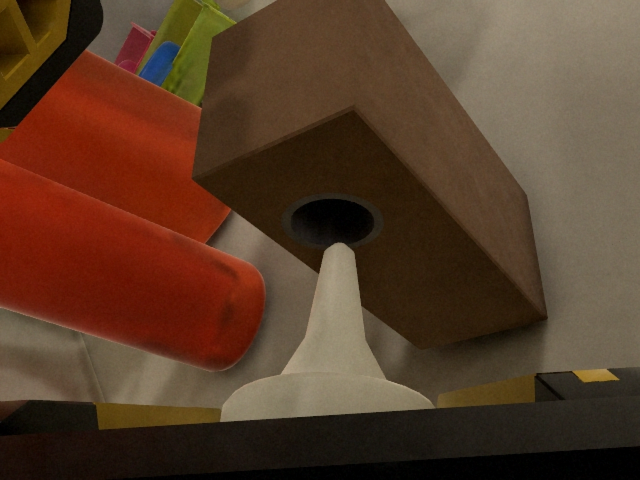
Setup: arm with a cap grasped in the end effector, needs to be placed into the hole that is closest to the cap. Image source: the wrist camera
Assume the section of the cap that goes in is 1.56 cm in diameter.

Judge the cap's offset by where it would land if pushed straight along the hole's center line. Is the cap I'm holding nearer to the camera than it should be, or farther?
It's nearer than it should be.
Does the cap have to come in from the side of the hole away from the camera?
No
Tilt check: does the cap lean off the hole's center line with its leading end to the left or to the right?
right
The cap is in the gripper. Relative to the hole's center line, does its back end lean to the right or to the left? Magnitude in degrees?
left, 2°
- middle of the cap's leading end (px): (339, 246)
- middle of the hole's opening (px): (332, 223)
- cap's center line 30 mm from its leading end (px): (334, 378)
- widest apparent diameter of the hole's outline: 84 px
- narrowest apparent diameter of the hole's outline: 47 px
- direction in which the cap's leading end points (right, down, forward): [0.05, -0.83, 0.55]
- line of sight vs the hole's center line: 56°
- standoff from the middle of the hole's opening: 0.0083 m
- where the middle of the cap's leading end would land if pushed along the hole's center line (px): (339, 214)
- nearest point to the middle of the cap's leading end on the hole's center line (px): (331, 254)
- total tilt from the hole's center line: 2°
